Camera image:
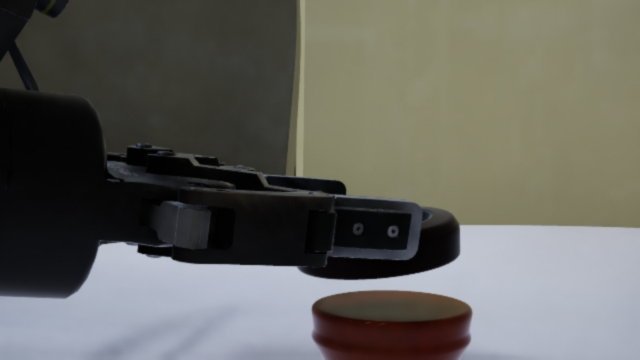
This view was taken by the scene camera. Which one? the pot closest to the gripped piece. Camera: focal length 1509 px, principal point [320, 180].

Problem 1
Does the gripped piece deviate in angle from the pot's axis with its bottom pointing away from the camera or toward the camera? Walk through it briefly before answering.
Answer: If it were straight, the gripped piece would be seen about 80° from end-on
It's seen about 78° from end-on
Its top leans 80 - 78 = 2° toward the camera, so its bottom points away from the camera
Final answer: away
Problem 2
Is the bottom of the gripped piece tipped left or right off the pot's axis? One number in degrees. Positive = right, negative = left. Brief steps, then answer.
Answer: Bottom at [378, 261]
10 mm back along its center line: [376, 236]
If it were straight, that would be at [378, 236]
The difference has a component of 2.6 px left
At about 2.5 px/mm, that's 2.6 / 2.5 = 1.0 mm
Its top leans asin(1.0 / 10) = 6° that way, so its bottom points right
Final answer: 6
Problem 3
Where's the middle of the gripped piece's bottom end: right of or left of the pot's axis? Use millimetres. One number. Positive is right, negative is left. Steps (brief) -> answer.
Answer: Bottom at [378, 261], pot at [392, 305]
Gap along the axis ≈ 18.7 mm
Pushed straight on, it lands at [377, 306]
Its miss has a component of 14.3 px left
Scale that way ≈ 2.48 px/mm
Offset = 14.3 / 2.48 = 5.8 mm
Final answer: -5.8
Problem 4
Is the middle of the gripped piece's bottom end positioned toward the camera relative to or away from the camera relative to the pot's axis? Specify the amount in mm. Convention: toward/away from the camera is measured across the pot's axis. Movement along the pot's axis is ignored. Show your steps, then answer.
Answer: Bottom at [378, 261], pot at [392, 305]
Gap along the axis ≈ 18.7 mm
Pushed straight on, it lands at [377, 306]
Its miss has a component of 2.0 px toward the camera
Scale that way ≈ 0.52 px/mm
Offset = 2.0 / 0.52 = 3.8 mm
Final answer: toward, 3.8 mm
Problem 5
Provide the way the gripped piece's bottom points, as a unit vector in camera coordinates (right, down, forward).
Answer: [0.09, 0.98, 0.16]
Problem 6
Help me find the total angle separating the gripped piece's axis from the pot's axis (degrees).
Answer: 6°
